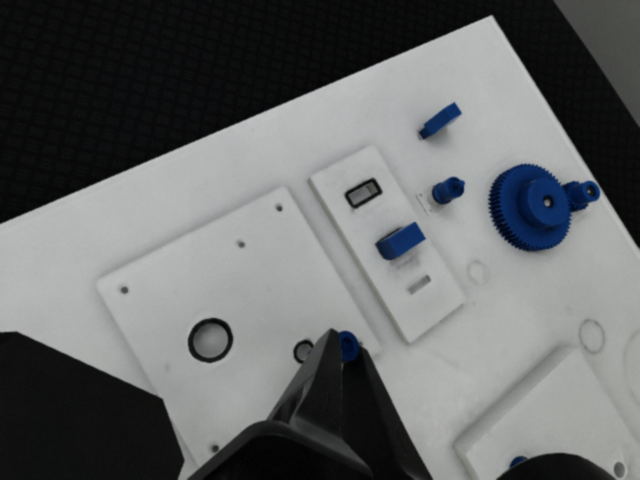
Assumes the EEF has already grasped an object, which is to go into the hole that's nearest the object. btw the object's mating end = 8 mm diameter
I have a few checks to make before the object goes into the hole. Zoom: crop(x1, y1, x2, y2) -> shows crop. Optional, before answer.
crop(260, 310, 360, 410)
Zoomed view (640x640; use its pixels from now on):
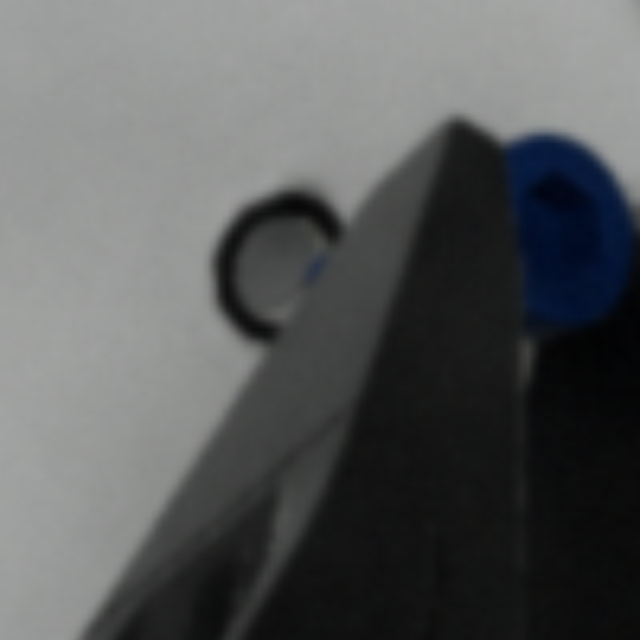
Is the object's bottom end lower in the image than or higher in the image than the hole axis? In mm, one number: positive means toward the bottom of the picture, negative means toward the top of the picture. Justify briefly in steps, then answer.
Leading end at (347, 301), hole at (285, 269)
Gap along the axis ≈ 23.0 mm
Pushed straight in, it lands at (285, 265)
Its miss has a component of 4.1 px toward the top of the picture
Scale that way ≈ 12.27 px/mm
Offset = 4.1 / 12.27 = 0.3 mm
Answer: -0.3
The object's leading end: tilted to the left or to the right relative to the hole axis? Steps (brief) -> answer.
Leading end at (347, 301)
20 mm back along its center line: (495, 249)
If it were straight, that would be at (417, 340)
The difference has a component of 86.5 px to the right
At about 14.17 px/mm, that's 86.5 / 14.17 = 6.1 mm
Its rear end leans asin(6.1 / 20) = 18° that way, so its leading end points to the left
Answer: left
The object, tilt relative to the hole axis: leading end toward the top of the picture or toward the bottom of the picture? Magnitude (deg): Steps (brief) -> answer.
Leading end at (347, 301)
20 mm back along its center line: (495, 249)
If it were straight, that would be at (417, 340)
The difference has a component of 84.1 px toward the top of the picture
At about 15.36 px/mm, that's 84.1 / 15.36 = 5.5 mm
Its rear end leans asin(5.5 / 20) = 16° that way, so its leading end points toward the bottom of the picture
Answer: down, 16 degrees
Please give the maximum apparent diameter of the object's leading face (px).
113 px
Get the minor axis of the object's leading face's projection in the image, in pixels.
91 px
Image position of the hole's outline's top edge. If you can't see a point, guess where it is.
(285, 215)
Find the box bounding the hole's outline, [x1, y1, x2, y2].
[234, 216, 335, 324]
